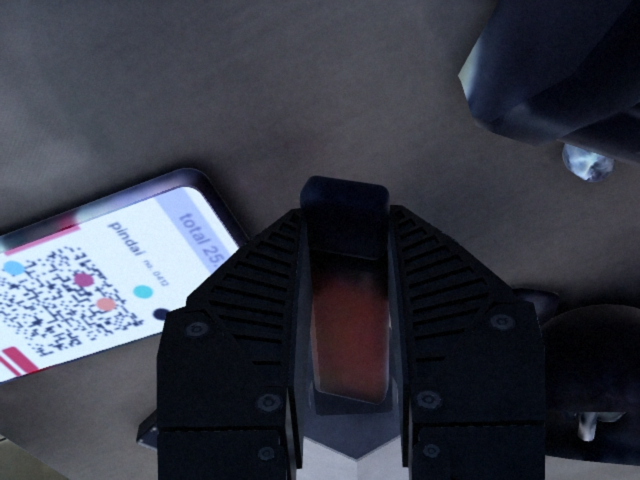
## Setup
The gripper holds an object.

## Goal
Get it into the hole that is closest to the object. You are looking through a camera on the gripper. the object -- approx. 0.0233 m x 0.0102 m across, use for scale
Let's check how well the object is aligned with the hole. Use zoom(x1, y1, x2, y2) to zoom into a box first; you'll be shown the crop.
zoom(190, 160, 510, 480)
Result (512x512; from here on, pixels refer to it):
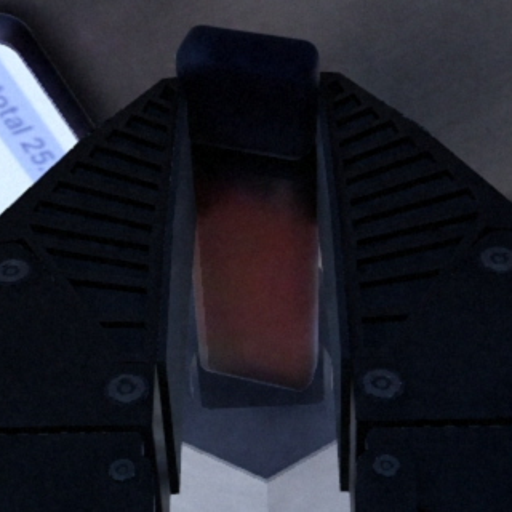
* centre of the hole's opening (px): (260,374)
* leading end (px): (258,367)
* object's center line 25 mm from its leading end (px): (255,284)
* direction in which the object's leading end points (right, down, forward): [0.05, 0.75, 0.66]
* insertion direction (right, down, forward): [0.07, 0.74, 0.66]
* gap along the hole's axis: 2 mm
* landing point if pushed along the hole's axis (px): (258,373)

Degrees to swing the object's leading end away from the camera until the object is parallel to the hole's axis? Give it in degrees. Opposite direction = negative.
1

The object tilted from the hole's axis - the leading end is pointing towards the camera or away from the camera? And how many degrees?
1° towards

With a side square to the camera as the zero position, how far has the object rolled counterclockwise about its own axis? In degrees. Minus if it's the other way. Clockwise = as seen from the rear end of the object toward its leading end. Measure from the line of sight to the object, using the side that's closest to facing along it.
-18

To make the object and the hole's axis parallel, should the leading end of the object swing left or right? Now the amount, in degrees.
1° right

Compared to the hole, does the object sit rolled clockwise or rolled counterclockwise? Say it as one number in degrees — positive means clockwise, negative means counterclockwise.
18

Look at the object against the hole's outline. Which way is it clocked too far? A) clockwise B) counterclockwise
A

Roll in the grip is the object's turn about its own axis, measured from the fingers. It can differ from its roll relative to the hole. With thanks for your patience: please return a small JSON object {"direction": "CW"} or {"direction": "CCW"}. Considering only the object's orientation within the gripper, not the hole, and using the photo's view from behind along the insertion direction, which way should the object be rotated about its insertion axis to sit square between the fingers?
{"direction": "CCW"}
